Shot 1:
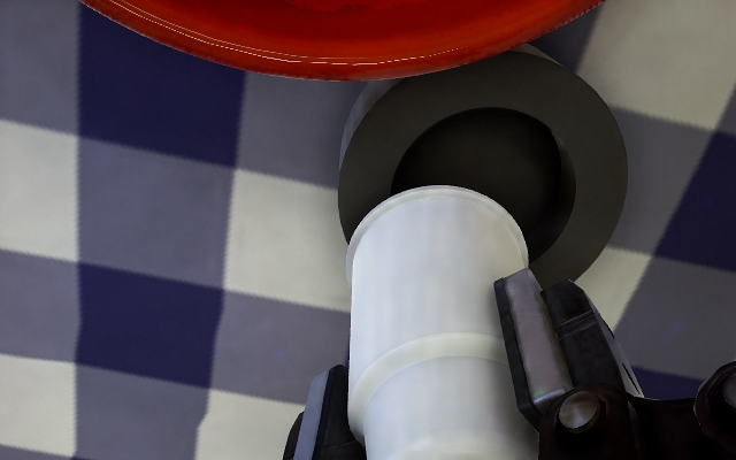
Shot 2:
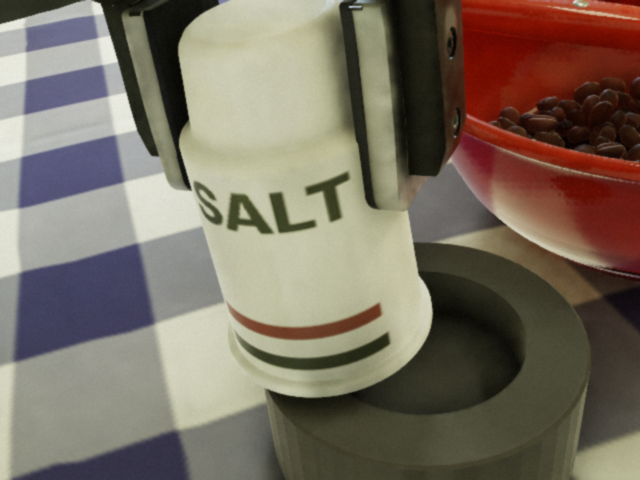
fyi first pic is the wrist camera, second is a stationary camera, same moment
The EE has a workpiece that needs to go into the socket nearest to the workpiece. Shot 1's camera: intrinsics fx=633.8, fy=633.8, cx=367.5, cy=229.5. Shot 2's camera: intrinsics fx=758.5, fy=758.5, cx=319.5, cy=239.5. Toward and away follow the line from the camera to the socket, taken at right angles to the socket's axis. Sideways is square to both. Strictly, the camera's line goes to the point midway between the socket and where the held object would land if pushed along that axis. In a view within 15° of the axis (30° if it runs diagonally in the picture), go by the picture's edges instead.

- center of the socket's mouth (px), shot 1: [482, 198]
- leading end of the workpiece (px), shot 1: [435, 263]
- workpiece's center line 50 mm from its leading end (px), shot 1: [454, 412]
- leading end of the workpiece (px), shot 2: [330, 323]
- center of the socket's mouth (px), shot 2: [420, 335]
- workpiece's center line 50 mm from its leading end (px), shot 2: [283, 123]
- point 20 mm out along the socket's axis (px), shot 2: [419, 263]
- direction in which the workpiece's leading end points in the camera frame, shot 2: [0.18, 0.80, 0.57]
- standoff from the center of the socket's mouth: 3.7 mm
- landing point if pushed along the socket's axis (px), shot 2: [331, 335]
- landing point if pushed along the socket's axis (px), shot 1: [434, 256]

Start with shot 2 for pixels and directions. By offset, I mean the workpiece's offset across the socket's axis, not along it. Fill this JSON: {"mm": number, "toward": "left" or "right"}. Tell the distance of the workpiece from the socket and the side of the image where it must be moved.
{"mm": 19.6, "toward": "right"}

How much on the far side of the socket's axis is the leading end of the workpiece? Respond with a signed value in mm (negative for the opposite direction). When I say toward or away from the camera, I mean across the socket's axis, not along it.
+1.2

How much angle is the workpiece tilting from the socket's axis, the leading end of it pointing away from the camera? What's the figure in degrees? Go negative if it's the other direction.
+1

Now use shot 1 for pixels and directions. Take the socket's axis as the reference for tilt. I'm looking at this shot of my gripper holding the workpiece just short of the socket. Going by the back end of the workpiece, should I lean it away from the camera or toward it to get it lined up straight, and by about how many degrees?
Toward the camera, 4°

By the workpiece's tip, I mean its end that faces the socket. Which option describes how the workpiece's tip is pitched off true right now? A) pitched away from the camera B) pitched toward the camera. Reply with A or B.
B
